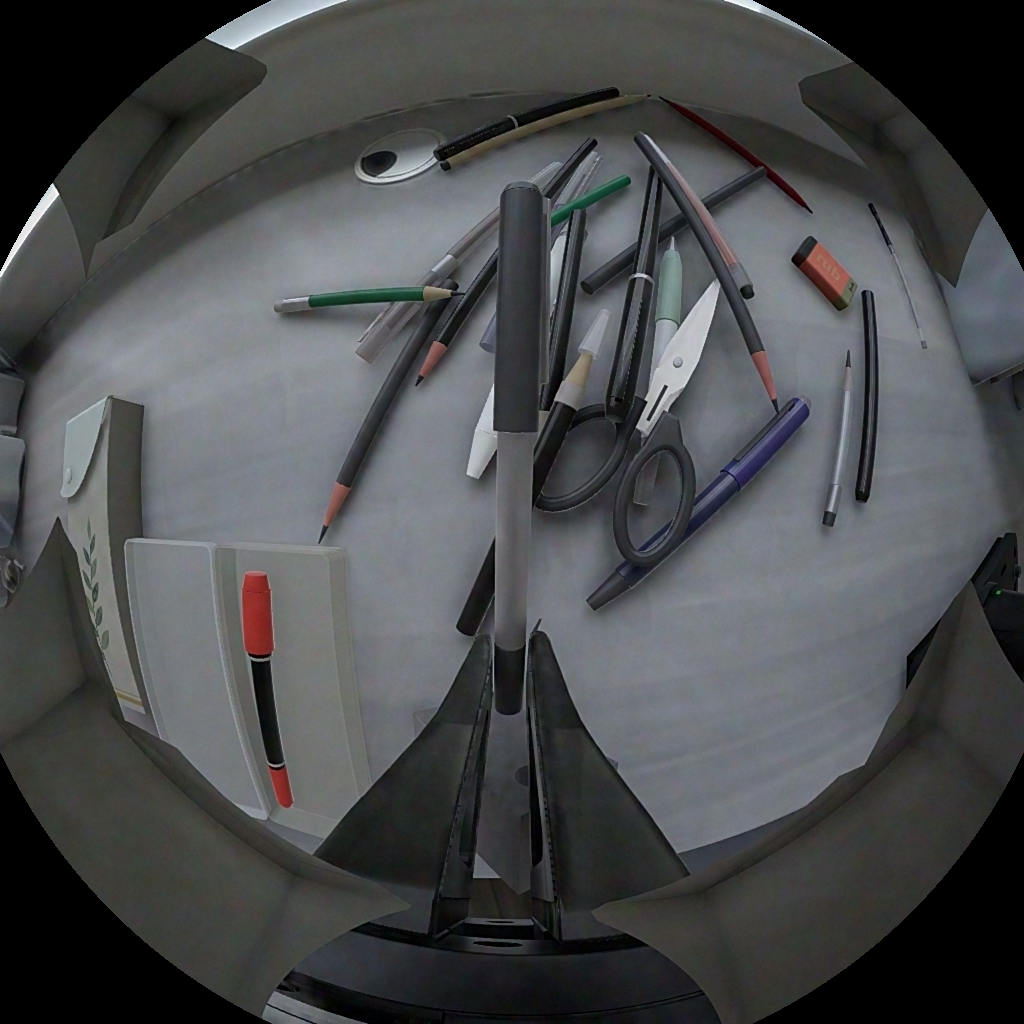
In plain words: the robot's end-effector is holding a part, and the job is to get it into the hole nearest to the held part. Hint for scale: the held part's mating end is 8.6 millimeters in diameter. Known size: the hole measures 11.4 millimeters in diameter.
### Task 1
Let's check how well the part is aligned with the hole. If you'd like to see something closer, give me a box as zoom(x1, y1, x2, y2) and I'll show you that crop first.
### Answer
zoom(440, 620, 660, 840)
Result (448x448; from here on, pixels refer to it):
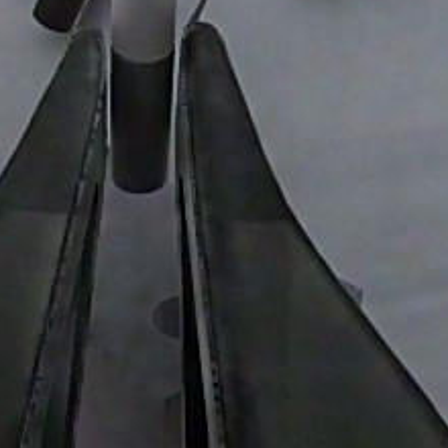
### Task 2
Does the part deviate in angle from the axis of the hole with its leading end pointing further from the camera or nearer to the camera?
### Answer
further
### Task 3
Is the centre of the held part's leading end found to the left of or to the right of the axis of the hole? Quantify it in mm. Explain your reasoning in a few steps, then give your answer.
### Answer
Leading end at [139, 175], hole at [190, 316]
Gap along the axis ≈ 20.7 mm
Pushed straight in, it lands at [139, 285]
Its miss has a component of 52.2 px to the left
Scale that way ≈ 6.67 px/mm
Offset = 52.2 / 6.67 = 7.8 mm
So: left, 7.8 mm
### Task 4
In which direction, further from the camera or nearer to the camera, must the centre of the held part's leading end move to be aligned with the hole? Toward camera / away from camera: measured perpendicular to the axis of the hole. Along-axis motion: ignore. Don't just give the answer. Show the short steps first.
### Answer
Leading end at [139, 175], hole at [190, 316]
Gap along the axis ≈ 20.7 mm
Pushed straight in, it lands at [139, 285]
Its miss has a component of 30.4 px further from the camera
Scale that way ≈ 3.82 px/mm
Offset = 30.4 / 3.82 = 8.0 mm
So: nearer
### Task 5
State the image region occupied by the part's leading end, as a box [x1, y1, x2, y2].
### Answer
[110, 156, 168, 195]
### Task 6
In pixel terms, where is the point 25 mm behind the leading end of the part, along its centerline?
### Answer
[143, 35]
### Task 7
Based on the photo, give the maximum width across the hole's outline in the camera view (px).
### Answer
77 px
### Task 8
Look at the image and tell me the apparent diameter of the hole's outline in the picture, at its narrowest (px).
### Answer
45 px
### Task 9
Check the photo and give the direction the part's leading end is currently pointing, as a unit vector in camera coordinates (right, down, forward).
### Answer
[-0.02, 0.97, 0.25]
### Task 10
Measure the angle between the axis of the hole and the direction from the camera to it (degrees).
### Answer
51 deg
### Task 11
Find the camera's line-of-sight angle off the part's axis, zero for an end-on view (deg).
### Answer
47 deg
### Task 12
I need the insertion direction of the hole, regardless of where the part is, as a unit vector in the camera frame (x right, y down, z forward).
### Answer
[0.00, 1.00, 0.01]
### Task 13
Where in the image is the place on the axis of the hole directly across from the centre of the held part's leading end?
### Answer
[194, 203]
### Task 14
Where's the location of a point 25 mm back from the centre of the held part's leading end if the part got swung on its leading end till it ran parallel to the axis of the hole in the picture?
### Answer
[139, 16]
